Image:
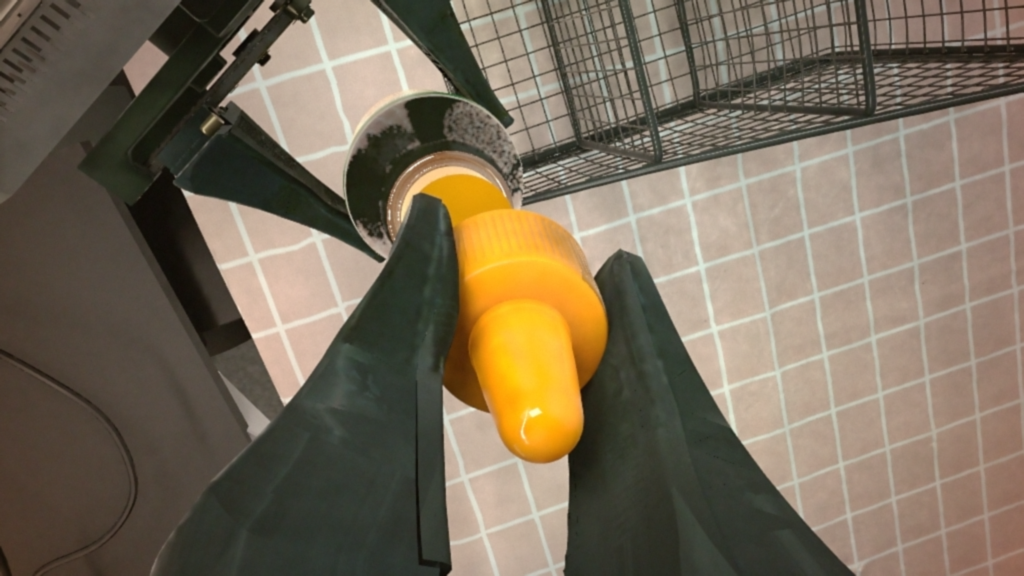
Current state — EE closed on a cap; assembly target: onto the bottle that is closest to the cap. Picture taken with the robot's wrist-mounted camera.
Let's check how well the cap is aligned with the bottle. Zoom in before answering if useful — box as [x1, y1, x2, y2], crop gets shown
[260, 60, 680, 480]
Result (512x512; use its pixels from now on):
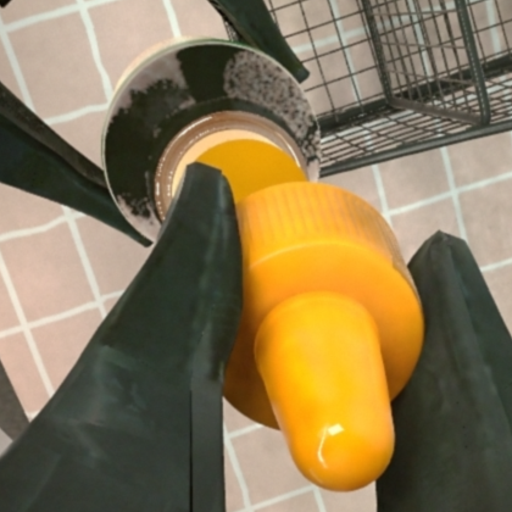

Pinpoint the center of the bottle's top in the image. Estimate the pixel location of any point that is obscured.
(244, 208)

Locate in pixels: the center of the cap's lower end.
(299, 279)

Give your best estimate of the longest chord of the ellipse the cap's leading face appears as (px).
210 px

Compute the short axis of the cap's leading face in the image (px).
186 px

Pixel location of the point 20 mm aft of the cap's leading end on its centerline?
(315, 345)

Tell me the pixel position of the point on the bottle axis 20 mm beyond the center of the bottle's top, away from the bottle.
(258, 231)

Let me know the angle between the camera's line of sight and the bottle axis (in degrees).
13°

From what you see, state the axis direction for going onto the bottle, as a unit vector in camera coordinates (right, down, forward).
[-0.18, -0.26, 0.95]

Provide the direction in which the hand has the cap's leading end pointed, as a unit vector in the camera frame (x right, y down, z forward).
[-0.12, -0.44, 0.89]

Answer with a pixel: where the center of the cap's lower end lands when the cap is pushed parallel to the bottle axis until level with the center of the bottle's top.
(268, 231)

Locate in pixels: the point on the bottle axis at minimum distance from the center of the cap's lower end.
(270, 251)

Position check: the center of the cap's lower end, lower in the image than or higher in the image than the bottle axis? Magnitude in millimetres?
Lower, 5 mm

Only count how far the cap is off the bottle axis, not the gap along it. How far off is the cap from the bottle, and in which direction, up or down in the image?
5 mm down

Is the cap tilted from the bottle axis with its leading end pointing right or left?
Right

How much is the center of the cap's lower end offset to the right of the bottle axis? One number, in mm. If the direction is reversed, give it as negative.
4

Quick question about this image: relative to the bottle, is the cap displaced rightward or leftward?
It's displaced rightward.

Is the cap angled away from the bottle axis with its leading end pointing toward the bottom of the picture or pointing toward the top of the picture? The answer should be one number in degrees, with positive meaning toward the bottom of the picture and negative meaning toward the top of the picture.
-10

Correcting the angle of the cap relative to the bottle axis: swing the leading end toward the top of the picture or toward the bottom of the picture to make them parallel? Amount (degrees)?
Down, 10°
